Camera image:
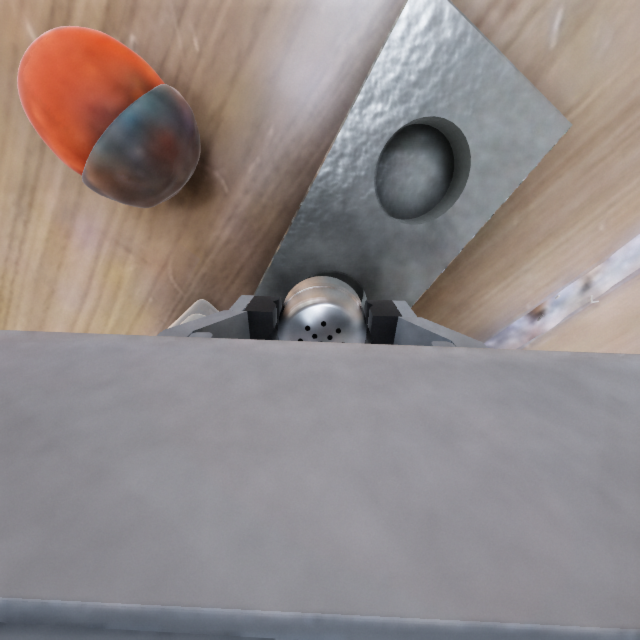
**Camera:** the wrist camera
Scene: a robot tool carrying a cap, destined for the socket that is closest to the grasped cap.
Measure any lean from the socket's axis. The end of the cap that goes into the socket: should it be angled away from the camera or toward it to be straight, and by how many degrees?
Toward the camera, 4°

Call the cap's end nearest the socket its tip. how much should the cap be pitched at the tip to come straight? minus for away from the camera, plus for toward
+4°

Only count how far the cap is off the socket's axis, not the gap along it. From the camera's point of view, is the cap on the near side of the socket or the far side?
The near side.

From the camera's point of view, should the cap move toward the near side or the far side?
Toward the far side.

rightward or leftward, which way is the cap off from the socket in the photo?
leftward

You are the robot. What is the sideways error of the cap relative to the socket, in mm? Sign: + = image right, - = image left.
-3.3 mm

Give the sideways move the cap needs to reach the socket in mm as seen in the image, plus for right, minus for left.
+3.3 mm
